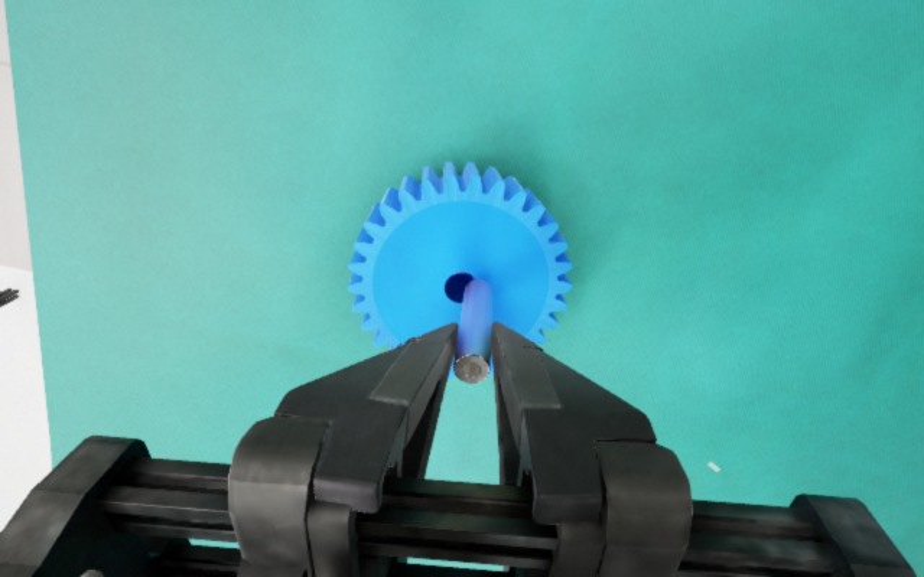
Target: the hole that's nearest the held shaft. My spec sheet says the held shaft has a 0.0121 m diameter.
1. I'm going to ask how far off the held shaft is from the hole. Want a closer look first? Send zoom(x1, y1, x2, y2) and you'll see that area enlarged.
zoom(400, 250, 550, 400)
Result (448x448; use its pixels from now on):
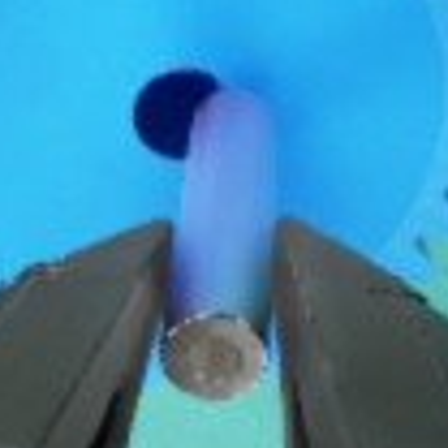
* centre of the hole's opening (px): [183, 115]
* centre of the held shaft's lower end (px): [234, 125]
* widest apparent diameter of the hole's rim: 96 px
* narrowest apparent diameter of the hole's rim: 86 px
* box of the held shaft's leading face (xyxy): [193, 88, 277, 162]
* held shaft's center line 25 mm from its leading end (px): [226, 219]
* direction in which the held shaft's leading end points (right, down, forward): [0.08, -0.47, 0.88]
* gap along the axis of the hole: 4.1 mm
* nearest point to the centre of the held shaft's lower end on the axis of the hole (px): [184, 127]
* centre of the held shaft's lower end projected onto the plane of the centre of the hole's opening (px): [232, 114]

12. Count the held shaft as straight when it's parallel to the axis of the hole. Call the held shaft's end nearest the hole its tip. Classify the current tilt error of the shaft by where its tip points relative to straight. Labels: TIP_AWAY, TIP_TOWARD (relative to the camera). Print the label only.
TIP_TOWARD

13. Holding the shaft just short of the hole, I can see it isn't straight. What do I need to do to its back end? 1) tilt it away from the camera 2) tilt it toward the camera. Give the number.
2
